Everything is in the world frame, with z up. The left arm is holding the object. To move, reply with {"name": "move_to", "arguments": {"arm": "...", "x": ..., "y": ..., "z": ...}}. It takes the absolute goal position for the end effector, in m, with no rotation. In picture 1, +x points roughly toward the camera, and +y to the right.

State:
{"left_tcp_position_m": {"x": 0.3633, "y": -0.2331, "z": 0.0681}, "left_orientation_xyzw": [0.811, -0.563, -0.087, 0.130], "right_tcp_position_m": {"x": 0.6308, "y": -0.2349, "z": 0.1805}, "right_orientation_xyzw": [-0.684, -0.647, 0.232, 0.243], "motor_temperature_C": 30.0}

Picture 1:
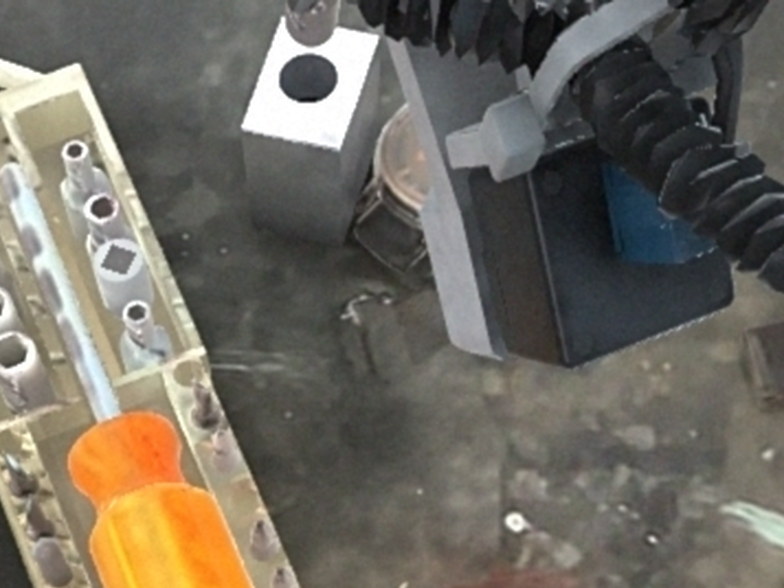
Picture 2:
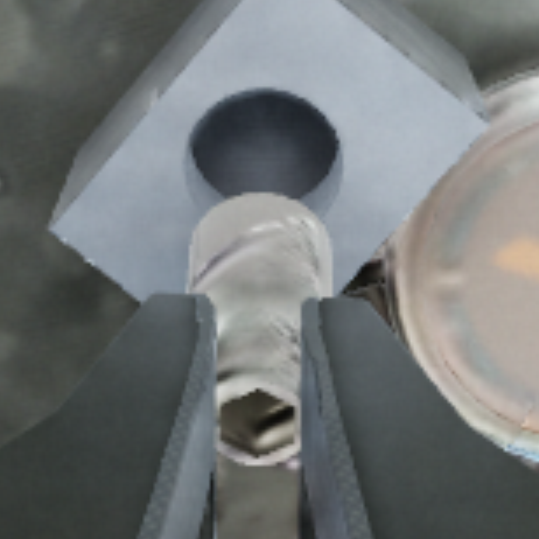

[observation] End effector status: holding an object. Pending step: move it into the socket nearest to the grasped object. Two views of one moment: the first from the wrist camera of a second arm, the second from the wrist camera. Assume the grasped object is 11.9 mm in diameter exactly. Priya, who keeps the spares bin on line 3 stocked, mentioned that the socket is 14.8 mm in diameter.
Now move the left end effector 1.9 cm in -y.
{"name": "move_to", "arguments": {"arm": "left", "x": 0.3633, "y": -0.2521, "z": 0.0681}}
